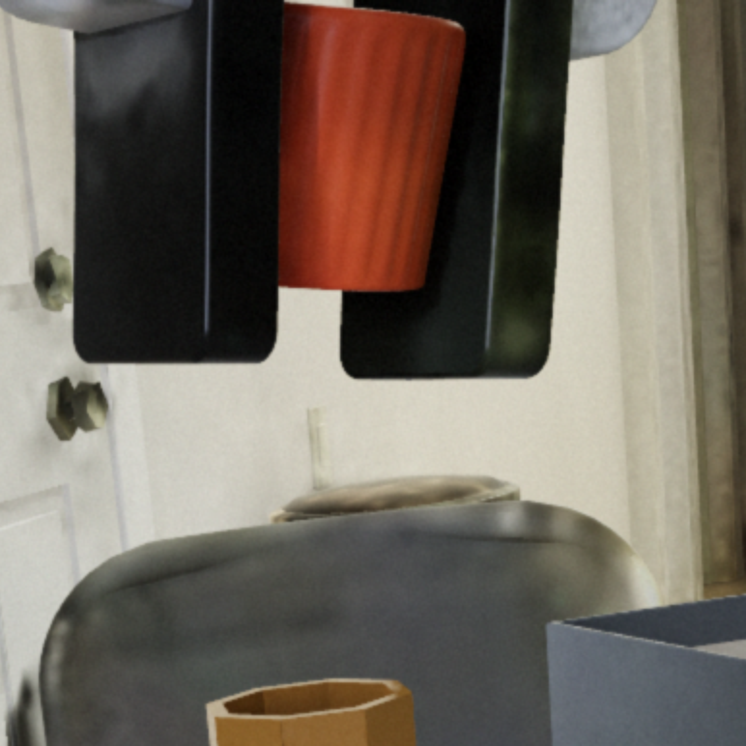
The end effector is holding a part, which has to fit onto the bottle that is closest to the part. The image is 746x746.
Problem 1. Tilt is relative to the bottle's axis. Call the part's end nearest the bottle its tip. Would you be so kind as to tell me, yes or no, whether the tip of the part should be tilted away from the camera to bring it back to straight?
No
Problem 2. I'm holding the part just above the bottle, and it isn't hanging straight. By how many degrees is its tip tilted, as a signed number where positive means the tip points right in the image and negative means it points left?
-11°
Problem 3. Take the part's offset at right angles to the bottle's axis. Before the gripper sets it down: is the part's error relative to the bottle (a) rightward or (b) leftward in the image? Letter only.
a
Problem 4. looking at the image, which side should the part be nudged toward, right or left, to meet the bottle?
left
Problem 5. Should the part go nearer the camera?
Yes
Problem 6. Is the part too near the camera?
No
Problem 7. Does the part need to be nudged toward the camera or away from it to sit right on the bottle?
Toward it
